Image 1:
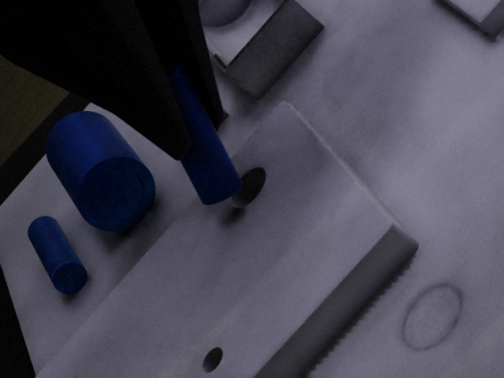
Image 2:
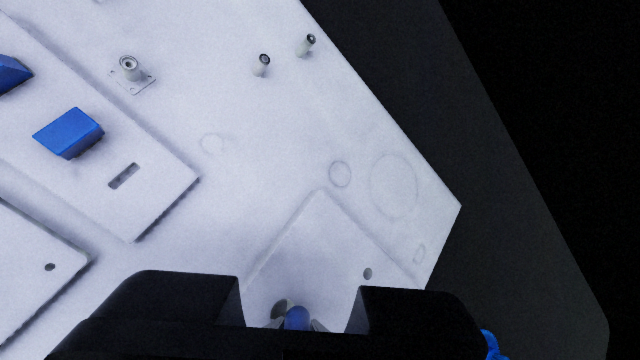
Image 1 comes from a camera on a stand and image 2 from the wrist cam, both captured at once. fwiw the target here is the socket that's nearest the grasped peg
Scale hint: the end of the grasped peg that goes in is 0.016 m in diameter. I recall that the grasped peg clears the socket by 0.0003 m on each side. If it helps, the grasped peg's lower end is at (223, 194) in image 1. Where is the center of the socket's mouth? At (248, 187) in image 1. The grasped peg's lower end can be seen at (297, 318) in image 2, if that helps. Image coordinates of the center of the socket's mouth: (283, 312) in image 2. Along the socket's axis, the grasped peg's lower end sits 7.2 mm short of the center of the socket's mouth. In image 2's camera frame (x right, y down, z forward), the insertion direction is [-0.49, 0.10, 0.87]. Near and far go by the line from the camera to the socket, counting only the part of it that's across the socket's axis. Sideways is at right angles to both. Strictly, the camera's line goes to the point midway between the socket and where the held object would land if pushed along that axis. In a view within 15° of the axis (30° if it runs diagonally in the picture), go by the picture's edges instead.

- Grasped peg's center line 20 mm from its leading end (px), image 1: (198, 145)
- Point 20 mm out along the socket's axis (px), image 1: (209, 157)
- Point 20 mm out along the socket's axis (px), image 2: (295, 324)
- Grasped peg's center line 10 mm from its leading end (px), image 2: (297, 324)
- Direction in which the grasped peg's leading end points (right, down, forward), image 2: [-0.05, 0.16, 0.99]
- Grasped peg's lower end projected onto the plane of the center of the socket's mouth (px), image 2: (293, 314)
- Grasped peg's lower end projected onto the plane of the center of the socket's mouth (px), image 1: (237, 204)

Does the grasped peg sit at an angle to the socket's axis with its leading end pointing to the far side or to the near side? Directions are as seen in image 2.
Far side

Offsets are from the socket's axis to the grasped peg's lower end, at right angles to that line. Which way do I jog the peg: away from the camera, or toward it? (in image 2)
toward

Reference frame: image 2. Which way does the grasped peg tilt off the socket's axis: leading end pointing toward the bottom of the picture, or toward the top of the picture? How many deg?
16 degrees up

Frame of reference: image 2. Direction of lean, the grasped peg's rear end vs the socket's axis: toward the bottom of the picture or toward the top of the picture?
Down

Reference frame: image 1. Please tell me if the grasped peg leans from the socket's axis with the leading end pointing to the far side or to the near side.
Near side

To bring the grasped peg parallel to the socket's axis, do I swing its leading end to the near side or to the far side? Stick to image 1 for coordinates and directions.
Far side
